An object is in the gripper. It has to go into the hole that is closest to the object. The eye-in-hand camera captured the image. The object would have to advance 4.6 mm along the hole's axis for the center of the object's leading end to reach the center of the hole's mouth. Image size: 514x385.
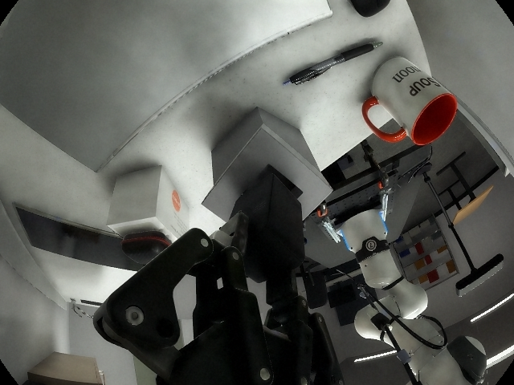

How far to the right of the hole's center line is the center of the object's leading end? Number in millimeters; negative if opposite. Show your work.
Leading end at (268, 199), hole at (268, 197)
Gap along the axis ≈ 4.6 mm
Pushed straight in, it lands at (268, 197)
Its miss has a component of 0.4 px left
Scale that way ≈ 1.04 px/mm
Offset = 0.4 / 1.04 = 0.4 mm
Answer: -0.4

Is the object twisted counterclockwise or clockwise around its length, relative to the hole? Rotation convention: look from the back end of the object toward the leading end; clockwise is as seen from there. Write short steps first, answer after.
Across its leading end, its midline runs from (254, 185) to (281, 213)
Matched to the hole, that would run from (251, 187) to (284, 211)
So it's rolled about 9° clockwise
Answer: clockwise

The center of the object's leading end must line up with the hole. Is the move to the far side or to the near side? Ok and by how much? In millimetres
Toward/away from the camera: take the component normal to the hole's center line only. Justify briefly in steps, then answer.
Leading end at (268, 199), hole at (268, 197)
Gap along the axis ≈ 4.6 mm
Pushed straight in, it lands at (268, 197)
Its miss has a component of 0.1 px to the far side
Scale that way ≈ 0.95 px/mm
Offset = 0.1 / 0.95 = 0.1 mm
Answer: near side, 0.1 mm

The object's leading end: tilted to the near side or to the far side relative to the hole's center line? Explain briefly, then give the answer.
Leading end at (268, 199)
50 mm back along its center line: (263, 236)
If it were straight, that would be at (267, 227)
The difference has a component of 8.9 px to the far side
At about 1.12 px/mm, that's 8.9 / 1.12 = 7.9 mm
Its back end leans asin(7.9 / 50) = 9° that way, so its leading end points to the near side
Answer: near side

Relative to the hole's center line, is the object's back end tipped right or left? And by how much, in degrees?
left, 3°

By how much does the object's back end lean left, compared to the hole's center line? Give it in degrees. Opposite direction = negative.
3
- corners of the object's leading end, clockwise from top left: (238, 197), (271, 172), (298, 202), (265, 222)
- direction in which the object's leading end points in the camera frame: [0.12, -0.52, 0.84]
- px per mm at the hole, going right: 1.0
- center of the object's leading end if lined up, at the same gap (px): (268, 199)
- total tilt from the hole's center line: 10°
